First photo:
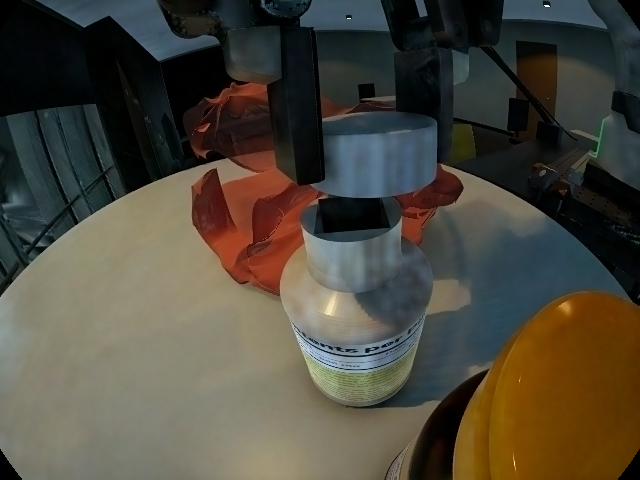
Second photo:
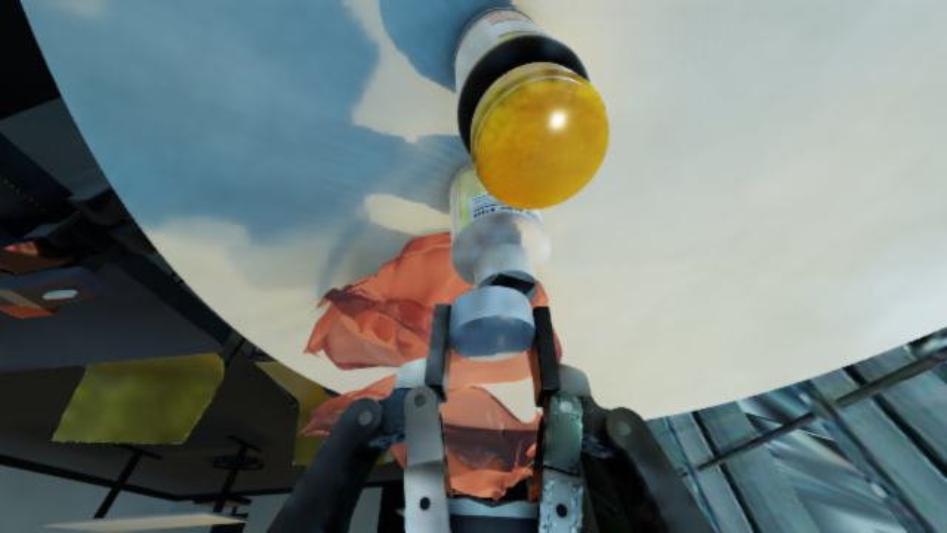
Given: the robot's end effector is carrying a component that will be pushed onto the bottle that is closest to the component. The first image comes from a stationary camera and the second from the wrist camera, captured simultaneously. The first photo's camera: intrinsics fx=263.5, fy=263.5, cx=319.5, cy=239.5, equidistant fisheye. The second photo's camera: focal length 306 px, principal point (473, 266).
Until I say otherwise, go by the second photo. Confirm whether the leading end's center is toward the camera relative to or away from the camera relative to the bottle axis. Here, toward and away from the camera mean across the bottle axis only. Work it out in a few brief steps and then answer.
The second photo: leading end at (489, 312), bottle at (507, 291)
The first photo: leading end at (371, 170), bottle at (350, 211)
Let g be the gap along the axis, d the offset away from the second photo's camera, and s the offset to the right in the second photo
s ≈ -10.1 mm
In the second photo it looks 8.3 mm out along the axis: 0.77 g + 0.63 d + 0.03 s = 8.3
In the first photo it looks 7.7 mm across the axis (right is positive): -0.57 d - 0.82 s = 7.7
Solving: g = 10.3 mm, d = 1.0 mm
=> away
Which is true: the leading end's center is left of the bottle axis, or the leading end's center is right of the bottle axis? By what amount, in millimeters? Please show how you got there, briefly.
Leading end at (489, 312), bottle at (507, 291)
Gap along the axis ≈ 10.3 mm
Pushed straight on, it lands at (487, 296)
Its miss has a component of 20.1 px left
Scale that way ≈ 1.99 px/mm
Offset = 20.1 / 1.99 = 10.1 mm
=> left, 10.1 mm
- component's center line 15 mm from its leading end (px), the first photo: (367, 121)
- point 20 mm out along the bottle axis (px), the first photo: (344, 147)
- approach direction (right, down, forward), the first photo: [0.14, 0.81, 0.58]
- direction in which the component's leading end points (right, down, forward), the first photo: [0.14, 0.82, 0.56]
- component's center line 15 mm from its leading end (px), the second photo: (492, 340)
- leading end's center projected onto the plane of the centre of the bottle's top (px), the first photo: (373, 199)
